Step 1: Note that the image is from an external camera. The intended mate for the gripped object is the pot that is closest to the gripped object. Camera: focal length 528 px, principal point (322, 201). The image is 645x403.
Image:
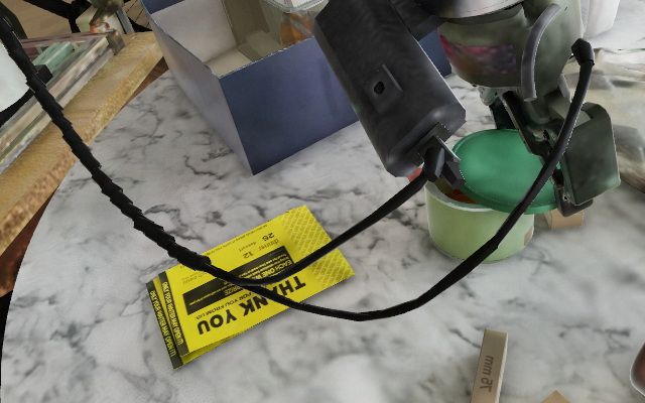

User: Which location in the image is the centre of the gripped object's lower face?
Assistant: (510, 171)

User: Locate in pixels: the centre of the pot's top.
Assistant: (478, 169)

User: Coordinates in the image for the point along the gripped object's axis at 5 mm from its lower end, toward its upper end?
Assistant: (511, 166)

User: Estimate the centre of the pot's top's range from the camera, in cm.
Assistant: 42.4 cm

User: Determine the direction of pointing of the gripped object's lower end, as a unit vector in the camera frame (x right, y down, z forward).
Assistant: [0.02, 0.72, 0.69]

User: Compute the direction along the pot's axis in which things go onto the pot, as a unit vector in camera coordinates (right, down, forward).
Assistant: [0.20, 0.72, 0.66]

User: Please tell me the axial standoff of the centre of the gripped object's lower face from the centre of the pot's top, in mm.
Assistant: 9 mm

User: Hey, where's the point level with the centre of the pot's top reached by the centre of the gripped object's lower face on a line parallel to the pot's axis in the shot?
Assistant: (509, 181)

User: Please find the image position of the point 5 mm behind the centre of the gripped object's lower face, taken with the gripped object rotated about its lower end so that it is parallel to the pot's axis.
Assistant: (510, 166)

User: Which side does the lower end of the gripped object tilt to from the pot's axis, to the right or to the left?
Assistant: Left

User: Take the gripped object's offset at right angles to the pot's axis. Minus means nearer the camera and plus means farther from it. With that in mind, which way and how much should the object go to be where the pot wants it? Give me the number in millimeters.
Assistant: +13 mm

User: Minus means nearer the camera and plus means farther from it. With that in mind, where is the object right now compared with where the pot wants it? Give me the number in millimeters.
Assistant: -13 mm

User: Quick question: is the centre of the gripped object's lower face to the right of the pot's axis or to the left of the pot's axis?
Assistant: Right

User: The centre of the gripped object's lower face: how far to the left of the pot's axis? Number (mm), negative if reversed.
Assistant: -22
